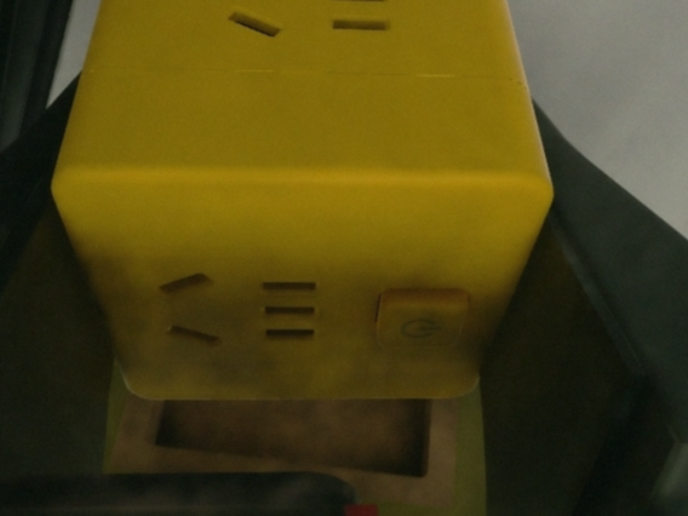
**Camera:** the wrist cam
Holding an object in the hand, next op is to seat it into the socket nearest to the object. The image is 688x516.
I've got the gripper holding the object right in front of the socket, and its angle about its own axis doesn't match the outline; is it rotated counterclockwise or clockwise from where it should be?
It's rotated 8° counterclockwise from where it should be.
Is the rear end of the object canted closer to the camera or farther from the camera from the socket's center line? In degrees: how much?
farther, 8°
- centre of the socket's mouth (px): [305, 331]
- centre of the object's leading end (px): [305, 264]
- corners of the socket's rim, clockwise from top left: [201, 206], [441, 237], [427, 478], [143, 443]
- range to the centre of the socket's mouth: 18.6 cm
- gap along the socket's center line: 3.58 cm
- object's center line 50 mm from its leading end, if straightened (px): [308, 104]
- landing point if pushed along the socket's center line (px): [304, 332]
